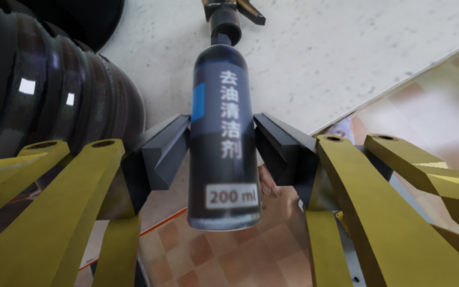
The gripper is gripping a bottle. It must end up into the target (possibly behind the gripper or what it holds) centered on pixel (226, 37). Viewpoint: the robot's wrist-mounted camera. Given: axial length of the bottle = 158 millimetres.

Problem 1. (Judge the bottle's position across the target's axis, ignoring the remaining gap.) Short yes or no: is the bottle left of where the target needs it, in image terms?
Yes
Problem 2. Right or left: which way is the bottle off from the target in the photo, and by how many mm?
Left, 6.6 mm
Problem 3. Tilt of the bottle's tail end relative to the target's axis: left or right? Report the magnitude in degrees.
5 degrees left
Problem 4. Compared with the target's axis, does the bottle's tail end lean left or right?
Left
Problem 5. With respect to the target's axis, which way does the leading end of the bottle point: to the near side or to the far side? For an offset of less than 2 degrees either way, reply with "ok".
Far side
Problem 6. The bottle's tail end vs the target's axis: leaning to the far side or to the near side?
Near side
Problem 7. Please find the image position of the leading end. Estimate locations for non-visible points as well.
(220, 43)
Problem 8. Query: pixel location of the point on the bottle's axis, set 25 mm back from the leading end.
(220, 63)
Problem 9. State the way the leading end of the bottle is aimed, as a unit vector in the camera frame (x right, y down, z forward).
[-0.04, -0.95, 0.31]
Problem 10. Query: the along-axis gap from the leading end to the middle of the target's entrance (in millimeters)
3.2
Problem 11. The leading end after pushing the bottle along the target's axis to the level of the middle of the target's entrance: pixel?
(220, 40)
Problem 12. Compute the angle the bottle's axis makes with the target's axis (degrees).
10
